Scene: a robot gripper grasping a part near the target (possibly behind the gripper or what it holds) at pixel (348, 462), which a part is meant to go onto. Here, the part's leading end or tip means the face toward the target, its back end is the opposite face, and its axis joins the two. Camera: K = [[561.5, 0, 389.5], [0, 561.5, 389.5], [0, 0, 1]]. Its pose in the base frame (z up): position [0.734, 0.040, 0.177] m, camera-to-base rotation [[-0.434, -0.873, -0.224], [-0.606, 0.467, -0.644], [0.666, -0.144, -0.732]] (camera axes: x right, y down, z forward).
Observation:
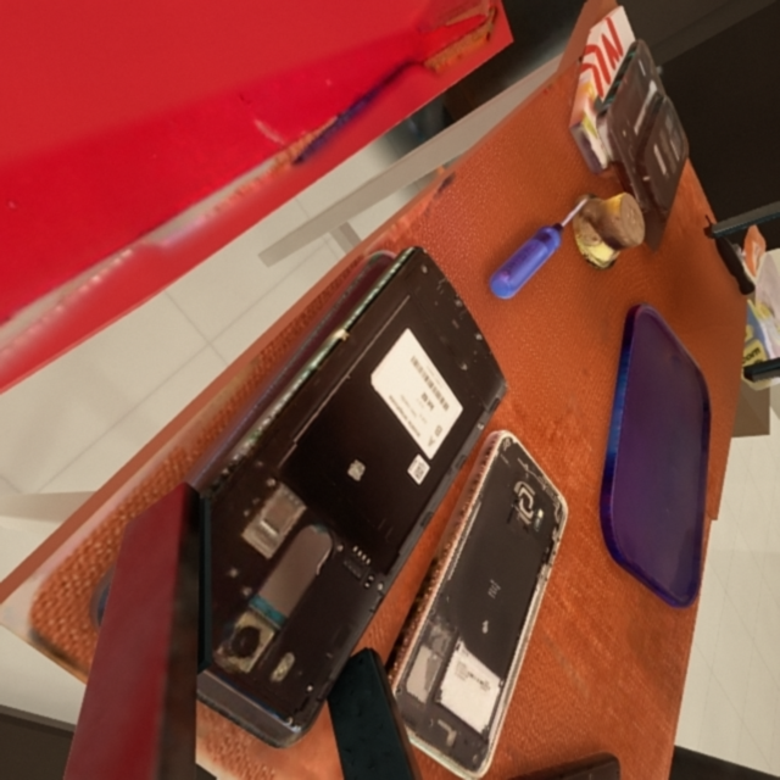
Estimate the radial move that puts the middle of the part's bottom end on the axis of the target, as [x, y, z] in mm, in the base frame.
[-3.8, -6.4, 0.0]
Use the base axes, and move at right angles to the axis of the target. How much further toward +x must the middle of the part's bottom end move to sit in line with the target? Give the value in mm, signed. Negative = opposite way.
-4
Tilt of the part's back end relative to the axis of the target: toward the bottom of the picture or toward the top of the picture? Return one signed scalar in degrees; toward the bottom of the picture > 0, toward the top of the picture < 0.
8
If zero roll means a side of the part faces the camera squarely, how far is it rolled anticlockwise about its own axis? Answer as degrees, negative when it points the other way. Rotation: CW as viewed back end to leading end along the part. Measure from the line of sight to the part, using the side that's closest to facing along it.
-33
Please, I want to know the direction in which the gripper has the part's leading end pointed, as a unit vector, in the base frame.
[0.12, -0.08, -0.99]
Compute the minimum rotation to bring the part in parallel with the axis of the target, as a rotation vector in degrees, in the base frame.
[4, 7, 0]
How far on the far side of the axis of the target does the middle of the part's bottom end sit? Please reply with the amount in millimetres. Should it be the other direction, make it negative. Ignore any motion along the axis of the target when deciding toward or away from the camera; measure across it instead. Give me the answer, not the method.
-7
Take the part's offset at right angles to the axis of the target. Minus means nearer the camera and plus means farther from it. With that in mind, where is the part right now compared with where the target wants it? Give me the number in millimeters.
-7 mm
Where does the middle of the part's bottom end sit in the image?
[353, 461]
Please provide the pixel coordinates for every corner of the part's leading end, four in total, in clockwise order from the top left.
[407, 241], [496, 382], [288, 724], [102, 599]
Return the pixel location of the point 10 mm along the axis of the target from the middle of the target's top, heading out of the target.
[365, 460]
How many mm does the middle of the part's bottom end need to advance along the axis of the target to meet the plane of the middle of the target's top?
13 mm
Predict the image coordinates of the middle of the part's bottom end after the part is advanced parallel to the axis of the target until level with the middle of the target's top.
[332, 463]
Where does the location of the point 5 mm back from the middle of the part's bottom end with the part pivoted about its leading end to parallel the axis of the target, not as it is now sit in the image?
[362, 460]
